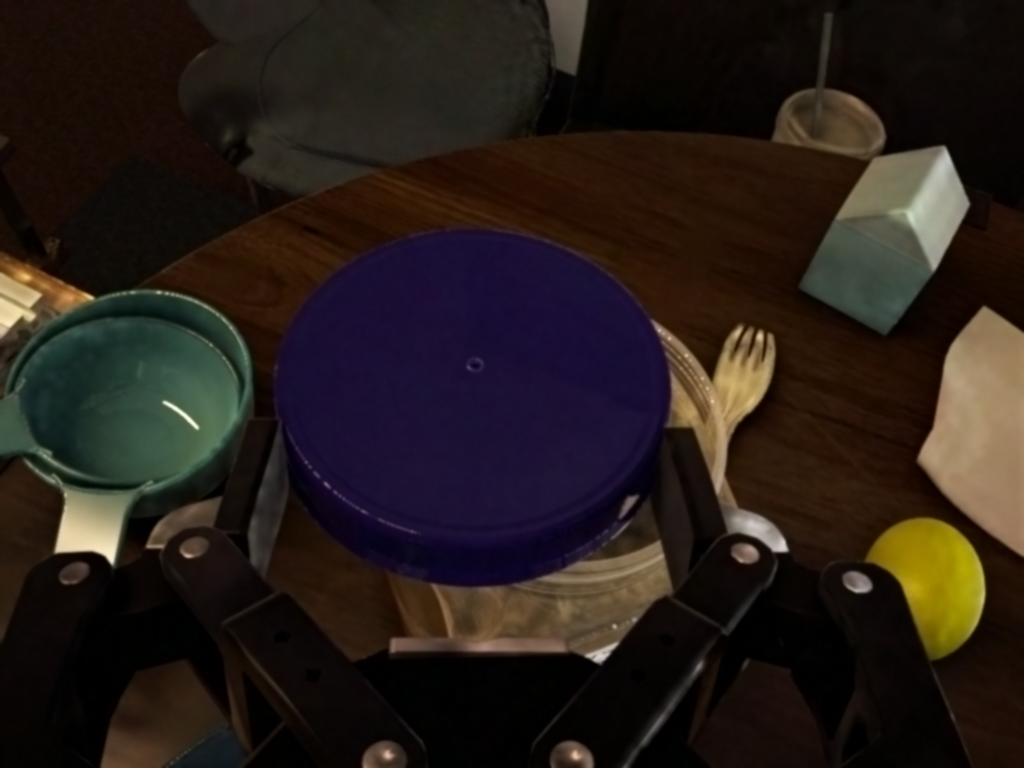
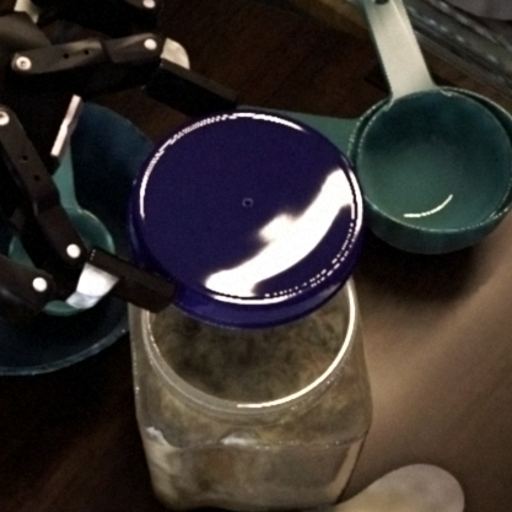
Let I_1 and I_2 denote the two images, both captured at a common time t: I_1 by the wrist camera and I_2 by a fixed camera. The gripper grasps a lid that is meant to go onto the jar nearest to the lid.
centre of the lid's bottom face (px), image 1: (474, 406)
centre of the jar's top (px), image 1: (568, 418)
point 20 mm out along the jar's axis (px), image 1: (579, 380)
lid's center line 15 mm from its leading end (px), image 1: (475, 369)
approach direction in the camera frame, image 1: [-0.08, 0.51, 0.85]
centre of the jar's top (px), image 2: (247, 307)
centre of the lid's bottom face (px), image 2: (242, 223)
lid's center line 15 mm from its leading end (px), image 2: (247, 205)
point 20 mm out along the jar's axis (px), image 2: (248, 287)
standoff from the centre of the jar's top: 21.1 mm
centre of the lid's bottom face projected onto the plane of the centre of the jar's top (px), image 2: (242, 247)
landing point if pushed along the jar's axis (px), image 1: (470, 446)
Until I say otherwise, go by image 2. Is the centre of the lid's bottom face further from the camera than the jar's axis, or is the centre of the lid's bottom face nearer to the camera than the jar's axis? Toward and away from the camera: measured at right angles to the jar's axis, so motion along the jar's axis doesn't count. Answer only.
further
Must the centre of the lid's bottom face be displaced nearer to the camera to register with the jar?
yes
